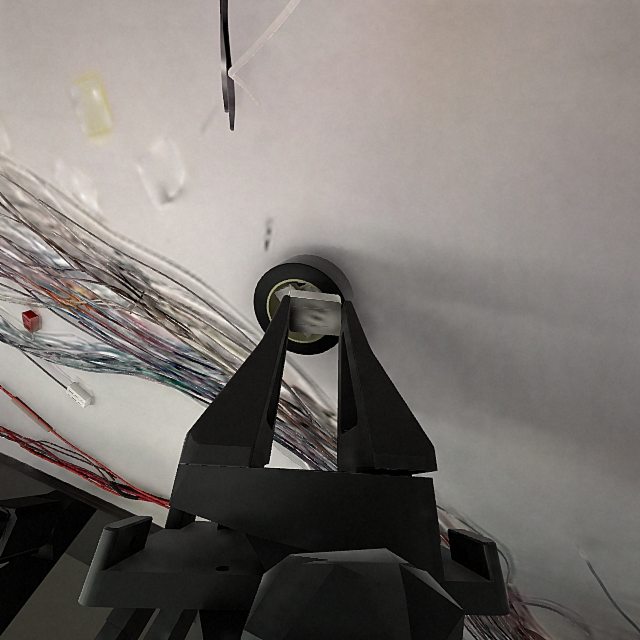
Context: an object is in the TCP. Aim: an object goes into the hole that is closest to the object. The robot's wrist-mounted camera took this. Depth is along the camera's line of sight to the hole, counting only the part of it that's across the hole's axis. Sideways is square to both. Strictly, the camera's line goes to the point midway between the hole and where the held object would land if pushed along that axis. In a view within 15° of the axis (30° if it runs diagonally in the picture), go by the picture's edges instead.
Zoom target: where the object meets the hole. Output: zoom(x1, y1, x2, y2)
zoom(250, 190, 450, 390)
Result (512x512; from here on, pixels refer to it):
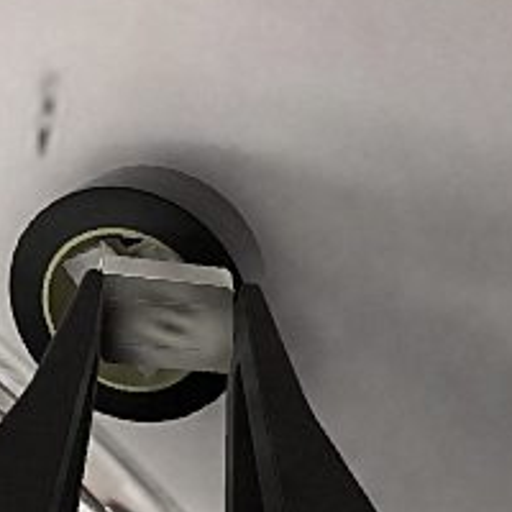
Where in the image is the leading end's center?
(169, 304)
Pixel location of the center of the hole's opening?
(123, 314)
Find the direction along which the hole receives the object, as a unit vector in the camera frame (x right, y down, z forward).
[0.28, -0.42, 0.86]
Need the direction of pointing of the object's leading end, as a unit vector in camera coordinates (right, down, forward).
[-0.01, -0.52, 0.86]
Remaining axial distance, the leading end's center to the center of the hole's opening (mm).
5.7 mm
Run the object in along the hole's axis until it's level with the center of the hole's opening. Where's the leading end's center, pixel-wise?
(177, 294)
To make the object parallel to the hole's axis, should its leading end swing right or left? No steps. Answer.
Right
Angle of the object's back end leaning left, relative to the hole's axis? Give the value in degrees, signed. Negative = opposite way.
-16
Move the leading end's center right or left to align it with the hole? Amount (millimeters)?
Left, 6.3 mm
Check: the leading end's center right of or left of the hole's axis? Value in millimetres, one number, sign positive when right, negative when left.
6.3
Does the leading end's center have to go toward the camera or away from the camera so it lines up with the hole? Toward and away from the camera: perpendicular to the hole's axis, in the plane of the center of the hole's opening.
Away
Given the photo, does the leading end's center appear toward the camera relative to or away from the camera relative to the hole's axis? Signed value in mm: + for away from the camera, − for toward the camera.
-12.5
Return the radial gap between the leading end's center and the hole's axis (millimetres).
14.0 mm
